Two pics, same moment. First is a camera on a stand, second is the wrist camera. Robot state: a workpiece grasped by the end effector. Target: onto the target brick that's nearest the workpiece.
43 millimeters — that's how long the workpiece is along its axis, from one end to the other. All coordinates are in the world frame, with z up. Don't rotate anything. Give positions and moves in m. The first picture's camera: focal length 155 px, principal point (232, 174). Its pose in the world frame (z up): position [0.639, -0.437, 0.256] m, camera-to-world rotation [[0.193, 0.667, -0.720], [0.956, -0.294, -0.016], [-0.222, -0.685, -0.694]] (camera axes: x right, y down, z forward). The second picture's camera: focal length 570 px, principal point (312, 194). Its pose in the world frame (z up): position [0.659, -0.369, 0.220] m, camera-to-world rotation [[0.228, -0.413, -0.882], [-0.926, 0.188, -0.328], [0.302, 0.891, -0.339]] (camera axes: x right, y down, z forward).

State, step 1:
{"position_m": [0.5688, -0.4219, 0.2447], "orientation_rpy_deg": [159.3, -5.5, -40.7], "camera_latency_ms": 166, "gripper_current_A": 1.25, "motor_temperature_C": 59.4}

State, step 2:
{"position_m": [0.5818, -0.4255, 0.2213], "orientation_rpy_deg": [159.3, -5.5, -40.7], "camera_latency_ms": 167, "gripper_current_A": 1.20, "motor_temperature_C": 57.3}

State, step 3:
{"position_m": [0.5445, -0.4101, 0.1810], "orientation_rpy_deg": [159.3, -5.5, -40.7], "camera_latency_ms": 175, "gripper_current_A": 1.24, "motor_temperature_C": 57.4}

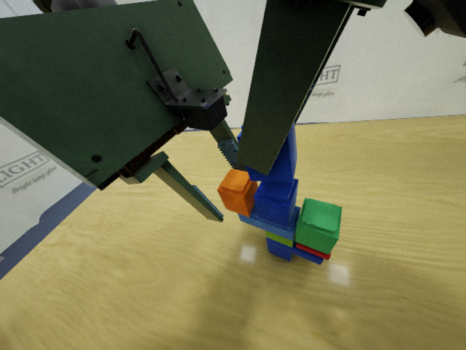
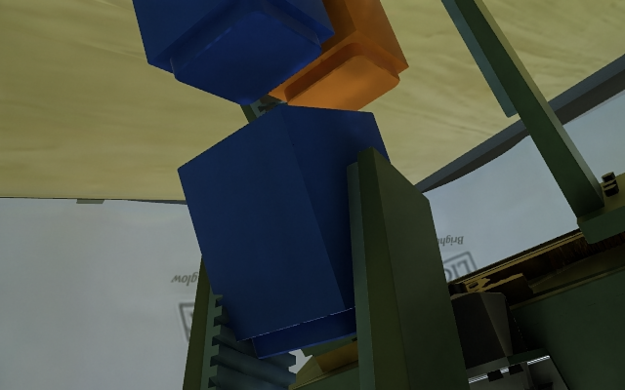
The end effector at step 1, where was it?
[0.5688, -0.4219, 0.2447]

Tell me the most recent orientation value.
[159.3, -5.5, -40.7]

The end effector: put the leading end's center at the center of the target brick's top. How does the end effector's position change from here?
[0.0003, 0.0004, -0.0200]
